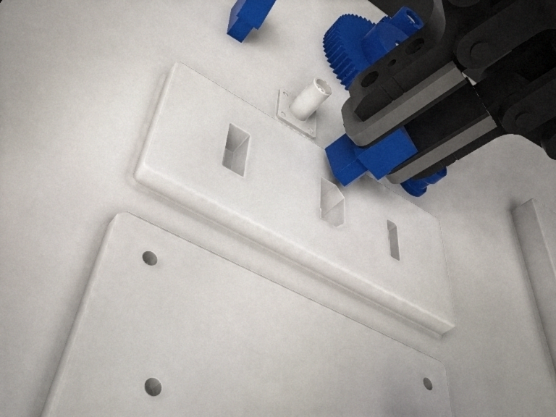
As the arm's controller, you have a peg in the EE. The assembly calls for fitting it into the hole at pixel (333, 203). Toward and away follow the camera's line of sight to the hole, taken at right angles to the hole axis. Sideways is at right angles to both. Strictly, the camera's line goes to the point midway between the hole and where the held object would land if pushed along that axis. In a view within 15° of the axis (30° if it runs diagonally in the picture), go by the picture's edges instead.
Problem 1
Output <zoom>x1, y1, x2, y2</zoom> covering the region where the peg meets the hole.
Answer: <zoom>260, 110, 410, 260</zoom>
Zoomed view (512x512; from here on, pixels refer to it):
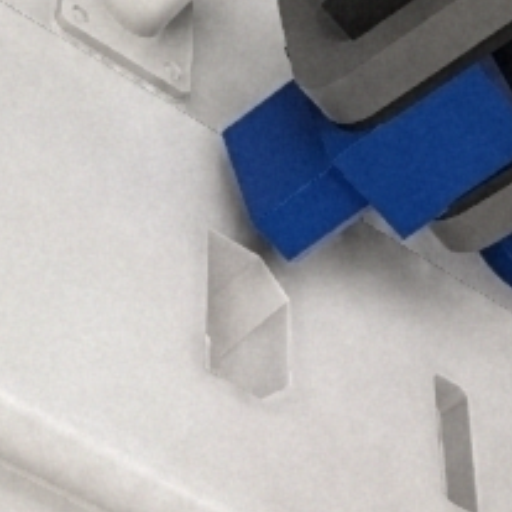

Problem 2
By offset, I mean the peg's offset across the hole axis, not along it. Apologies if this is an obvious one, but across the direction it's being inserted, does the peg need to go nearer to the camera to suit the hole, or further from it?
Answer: nearer

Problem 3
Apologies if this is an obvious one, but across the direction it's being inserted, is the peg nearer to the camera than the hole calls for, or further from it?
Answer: further

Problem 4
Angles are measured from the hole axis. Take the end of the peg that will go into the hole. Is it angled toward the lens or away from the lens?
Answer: Toward the lens

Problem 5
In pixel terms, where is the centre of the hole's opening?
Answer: (249, 318)

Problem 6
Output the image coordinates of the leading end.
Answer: (260, 201)

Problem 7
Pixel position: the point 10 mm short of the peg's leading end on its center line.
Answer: (342, 141)

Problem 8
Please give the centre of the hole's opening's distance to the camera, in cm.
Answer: 19.5 cm

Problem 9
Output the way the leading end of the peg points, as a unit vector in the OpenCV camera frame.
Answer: [-0.77, 0.56, 0.32]

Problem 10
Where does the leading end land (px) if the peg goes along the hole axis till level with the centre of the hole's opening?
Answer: (235, 224)

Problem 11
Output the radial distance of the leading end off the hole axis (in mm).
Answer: 12.0 mm

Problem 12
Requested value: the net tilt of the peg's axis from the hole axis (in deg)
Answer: 20°
